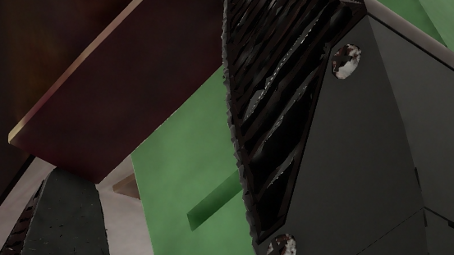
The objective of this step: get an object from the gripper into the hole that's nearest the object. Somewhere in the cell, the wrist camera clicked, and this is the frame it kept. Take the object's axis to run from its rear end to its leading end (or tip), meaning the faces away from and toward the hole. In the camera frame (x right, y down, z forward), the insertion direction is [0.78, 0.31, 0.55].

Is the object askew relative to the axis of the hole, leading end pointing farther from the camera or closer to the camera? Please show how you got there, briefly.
Leading end at (179, 105)
20 mm back along its center line: (102, 63)
If it were straight, that would be at (102, 76)
The difference has a component of 6.7 px farther from the camera
At about 2.61 px/mm, that's 6.7 / 2.61 = 2.6 mm
Its rear end leans asin(2.6 / 20) = 7° that way, so its leading end points closer to the camera
=> closer
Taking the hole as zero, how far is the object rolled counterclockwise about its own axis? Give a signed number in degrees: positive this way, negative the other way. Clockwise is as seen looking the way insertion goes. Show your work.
Across its leading end, its midline runs from (98, 181) to (274, 16)
Matched to the hole, that would run from (98, 182) to (274, 15)
So it's rolled about 1° clockwise
=> -1
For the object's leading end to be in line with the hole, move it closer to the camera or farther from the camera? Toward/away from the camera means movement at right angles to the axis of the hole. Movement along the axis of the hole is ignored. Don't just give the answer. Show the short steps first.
Leading end at (179, 105), hole at (275, 148)
Gap along the axis ≈ 28.1 mm
Pushed straight in, it lands at (272, 140)
Its miss has a component of 5.4 px farther from the camera
Scale that way ≈ 3.08 px/mm
Offset = 5.4 / 3.08 = 1.8 mm
=> closer
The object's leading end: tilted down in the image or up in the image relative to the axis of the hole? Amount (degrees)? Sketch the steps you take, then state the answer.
Leading end at (179, 105)
20 mm back along its center line: (102, 63)
If it were straight, that would be at (102, 76)
The difference has a component of 12.6 px up in the image
At about 5.05 px/mm, that's 12.6 / 5.05 = 2.5 mm
Its rear end leans asin(2.5 / 20) = 7° that way, so its leading end points down in the image
=> 7° down
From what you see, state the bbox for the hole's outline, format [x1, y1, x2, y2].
[186, 52, 382, 232]
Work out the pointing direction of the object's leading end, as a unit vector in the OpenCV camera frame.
[0.79, 0.44, 0.43]
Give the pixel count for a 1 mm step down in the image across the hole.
4.4
